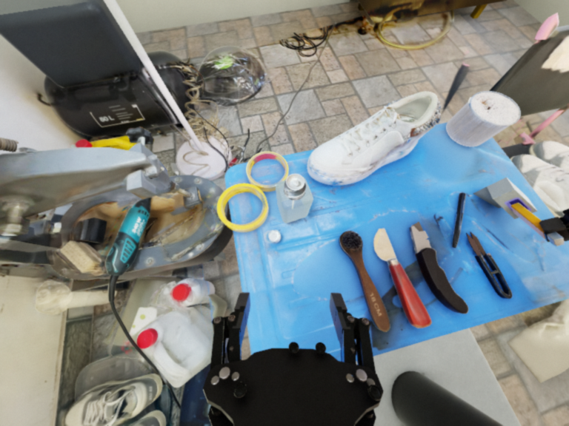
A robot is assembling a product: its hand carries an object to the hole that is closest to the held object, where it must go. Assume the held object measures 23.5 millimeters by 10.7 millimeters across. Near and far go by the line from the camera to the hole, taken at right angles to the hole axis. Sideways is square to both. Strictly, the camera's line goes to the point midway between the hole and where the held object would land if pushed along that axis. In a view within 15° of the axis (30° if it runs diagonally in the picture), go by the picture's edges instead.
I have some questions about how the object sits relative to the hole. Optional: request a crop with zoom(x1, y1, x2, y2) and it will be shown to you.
zoom(469, 180, 569, 280)
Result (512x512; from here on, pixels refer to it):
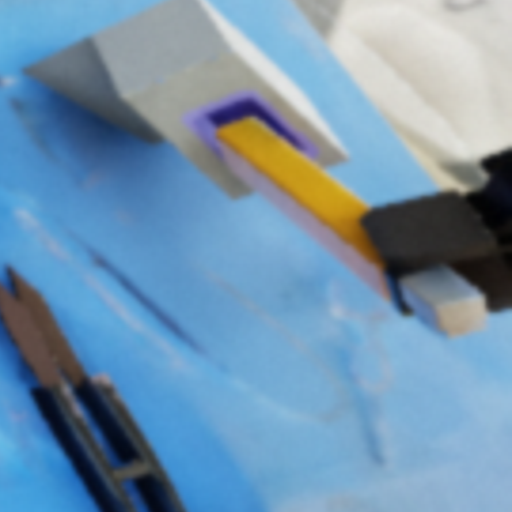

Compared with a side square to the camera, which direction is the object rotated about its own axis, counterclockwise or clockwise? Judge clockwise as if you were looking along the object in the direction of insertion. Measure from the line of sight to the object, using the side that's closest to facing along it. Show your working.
Across its leading end, its midline runs from [218, 148] to [258, 133]
Square to the camera, that would run from [220, 150] to [257, 131]
So it's rolled about 15° clockwise
So: clockwise

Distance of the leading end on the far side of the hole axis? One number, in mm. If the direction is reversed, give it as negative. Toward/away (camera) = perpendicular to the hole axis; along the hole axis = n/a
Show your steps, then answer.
Leading end at [238, 140], hole at [249, 135]
Gap along the axis ≈ 7.0 mm
Pushed straight in, it lands at [232, 130]
Its miss has a component of 10.1 px toward the camera
Scale that way ≈ 2.49 px/mm
Offset = 10.1 / 2.49 = 4.1 mm
So: -4.1

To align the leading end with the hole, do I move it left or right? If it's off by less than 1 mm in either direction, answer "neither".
right

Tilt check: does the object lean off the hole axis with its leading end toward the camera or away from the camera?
toward

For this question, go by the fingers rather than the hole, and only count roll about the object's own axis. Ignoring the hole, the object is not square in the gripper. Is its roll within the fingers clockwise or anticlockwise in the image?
Clockwise

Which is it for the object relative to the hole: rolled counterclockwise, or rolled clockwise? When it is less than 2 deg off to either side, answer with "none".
clockwise

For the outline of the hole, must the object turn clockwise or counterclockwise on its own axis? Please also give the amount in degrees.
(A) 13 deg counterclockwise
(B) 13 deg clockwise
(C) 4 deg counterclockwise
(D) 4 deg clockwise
A

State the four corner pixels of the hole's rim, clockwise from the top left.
[190, 120], [250, 96], [309, 151], [247, 173]

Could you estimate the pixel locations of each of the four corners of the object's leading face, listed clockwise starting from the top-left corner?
[211, 128], [251, 113], [265, 152], [226, 167]

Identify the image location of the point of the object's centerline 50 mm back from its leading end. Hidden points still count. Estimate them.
[366, 244]

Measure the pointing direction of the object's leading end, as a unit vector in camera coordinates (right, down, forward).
[0.10, -0.66, 0.74]

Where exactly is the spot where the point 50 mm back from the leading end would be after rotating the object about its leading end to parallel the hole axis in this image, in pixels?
[291, 228]

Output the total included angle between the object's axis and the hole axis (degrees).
23 deg
